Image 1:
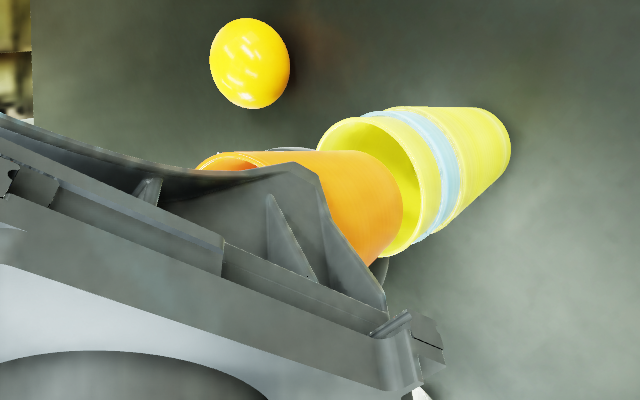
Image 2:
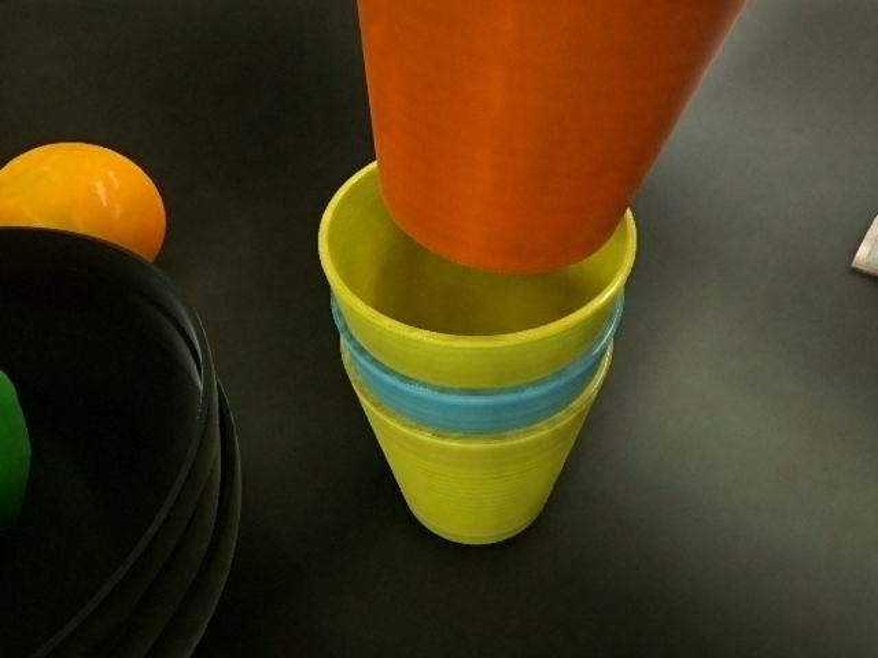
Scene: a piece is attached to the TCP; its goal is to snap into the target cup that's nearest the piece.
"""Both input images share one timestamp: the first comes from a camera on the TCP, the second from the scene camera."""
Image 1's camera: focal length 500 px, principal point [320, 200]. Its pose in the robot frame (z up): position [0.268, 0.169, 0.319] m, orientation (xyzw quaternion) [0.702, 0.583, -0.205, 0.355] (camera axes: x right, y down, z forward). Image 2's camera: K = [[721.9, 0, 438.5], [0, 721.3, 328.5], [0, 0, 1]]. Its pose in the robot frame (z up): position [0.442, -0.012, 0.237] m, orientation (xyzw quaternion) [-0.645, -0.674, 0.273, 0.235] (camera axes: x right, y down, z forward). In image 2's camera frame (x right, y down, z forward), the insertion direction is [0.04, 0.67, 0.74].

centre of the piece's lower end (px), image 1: [357, 202]
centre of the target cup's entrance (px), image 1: [363, 189]
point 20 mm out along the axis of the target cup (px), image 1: [338, 199]
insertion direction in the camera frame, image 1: [0.70, -0.26, 0.66]
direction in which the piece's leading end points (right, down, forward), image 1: [0.61, -0.23, 0.76]
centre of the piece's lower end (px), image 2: [498, 196]
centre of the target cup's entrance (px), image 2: [475, 225]
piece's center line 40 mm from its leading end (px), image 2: [532, 26]
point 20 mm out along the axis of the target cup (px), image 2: [476, 156]
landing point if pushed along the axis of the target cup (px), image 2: [497, 236]
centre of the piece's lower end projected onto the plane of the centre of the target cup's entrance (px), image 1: [372, 196]
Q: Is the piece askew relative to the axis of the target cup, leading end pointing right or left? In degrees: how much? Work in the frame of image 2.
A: left, 7.9 degrees
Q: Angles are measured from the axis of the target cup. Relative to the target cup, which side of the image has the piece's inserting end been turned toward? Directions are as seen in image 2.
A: Left
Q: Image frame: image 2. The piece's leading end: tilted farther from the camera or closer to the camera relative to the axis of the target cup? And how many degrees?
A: closer, 1.2 degrees
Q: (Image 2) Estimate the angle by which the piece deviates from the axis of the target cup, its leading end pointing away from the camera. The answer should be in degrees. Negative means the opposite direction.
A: -1.2
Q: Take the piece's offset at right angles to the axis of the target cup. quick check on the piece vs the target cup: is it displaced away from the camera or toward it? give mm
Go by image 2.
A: toward the camera, 4.3 mm
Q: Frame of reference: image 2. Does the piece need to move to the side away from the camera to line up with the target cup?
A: Yes
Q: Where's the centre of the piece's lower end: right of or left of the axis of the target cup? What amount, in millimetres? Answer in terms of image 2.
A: right, 5.3 mm
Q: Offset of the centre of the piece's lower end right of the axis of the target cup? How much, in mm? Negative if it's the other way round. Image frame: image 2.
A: 5.3
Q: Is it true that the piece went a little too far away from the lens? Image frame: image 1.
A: No
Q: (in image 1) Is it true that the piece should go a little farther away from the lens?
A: Yes
